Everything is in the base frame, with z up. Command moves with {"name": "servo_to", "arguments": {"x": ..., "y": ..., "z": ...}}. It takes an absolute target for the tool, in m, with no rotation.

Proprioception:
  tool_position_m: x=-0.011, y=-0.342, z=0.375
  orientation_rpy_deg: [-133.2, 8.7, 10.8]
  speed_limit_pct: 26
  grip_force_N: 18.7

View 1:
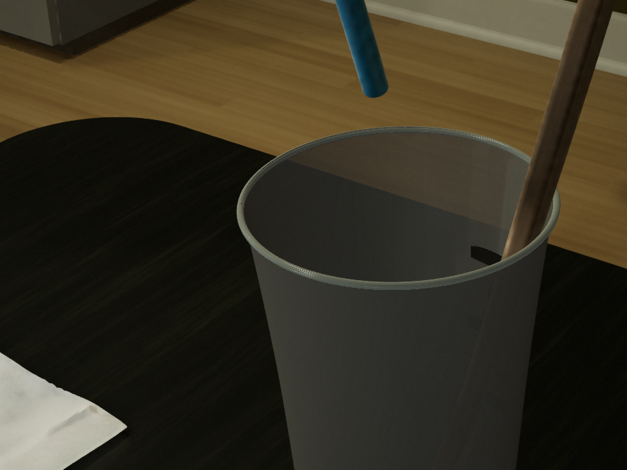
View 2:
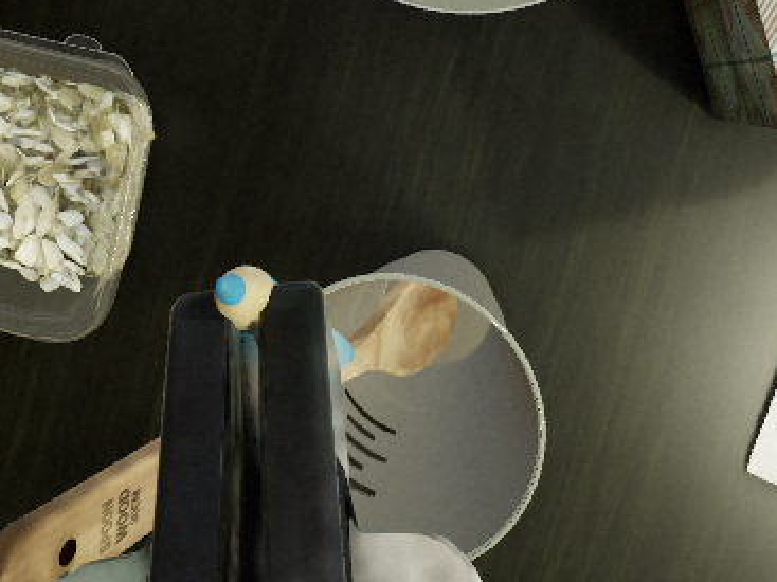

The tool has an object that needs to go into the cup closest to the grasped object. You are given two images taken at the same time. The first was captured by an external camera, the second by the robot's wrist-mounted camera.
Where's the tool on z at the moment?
0.375
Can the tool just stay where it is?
{"name": "servo_to", "arguments": {"x": -0.011, "y": -0.342, "z": 0.375}}
